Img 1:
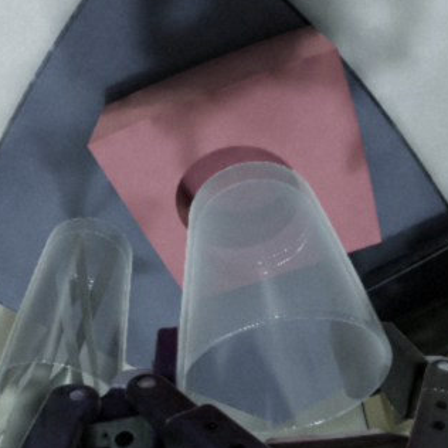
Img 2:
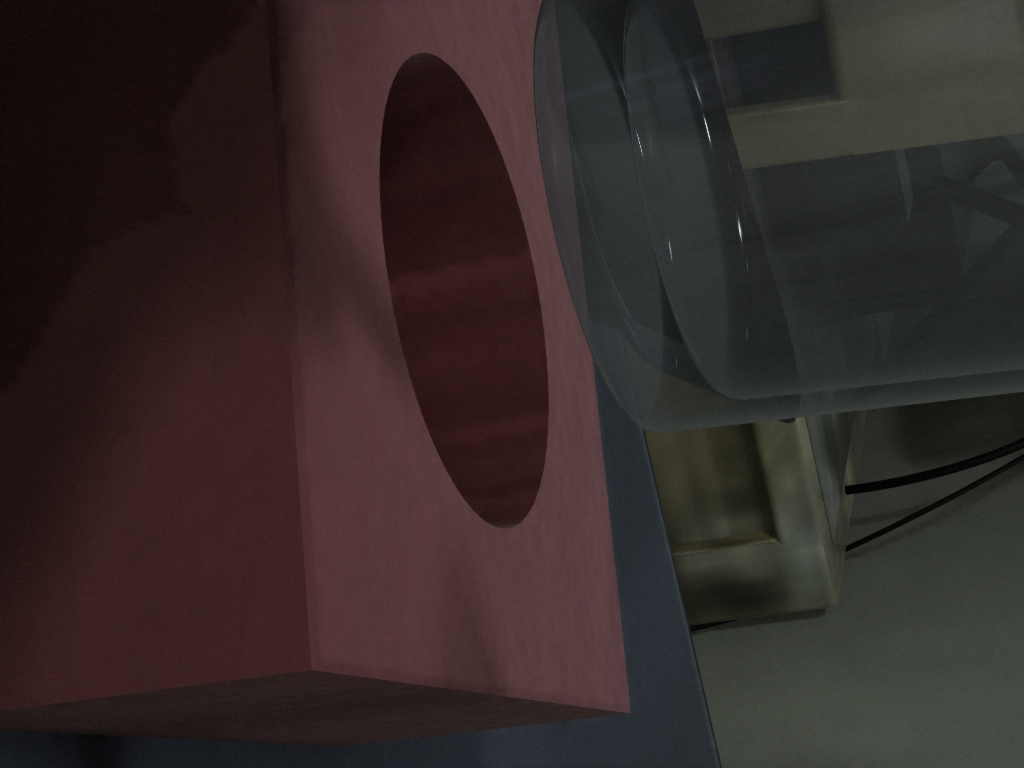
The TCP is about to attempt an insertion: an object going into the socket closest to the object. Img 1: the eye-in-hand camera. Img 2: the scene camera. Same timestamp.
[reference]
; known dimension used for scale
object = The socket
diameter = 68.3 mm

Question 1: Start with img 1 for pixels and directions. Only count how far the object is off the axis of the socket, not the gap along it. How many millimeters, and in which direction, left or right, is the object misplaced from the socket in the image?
6 mm, right
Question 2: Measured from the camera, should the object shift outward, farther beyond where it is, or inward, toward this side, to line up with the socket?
Outward
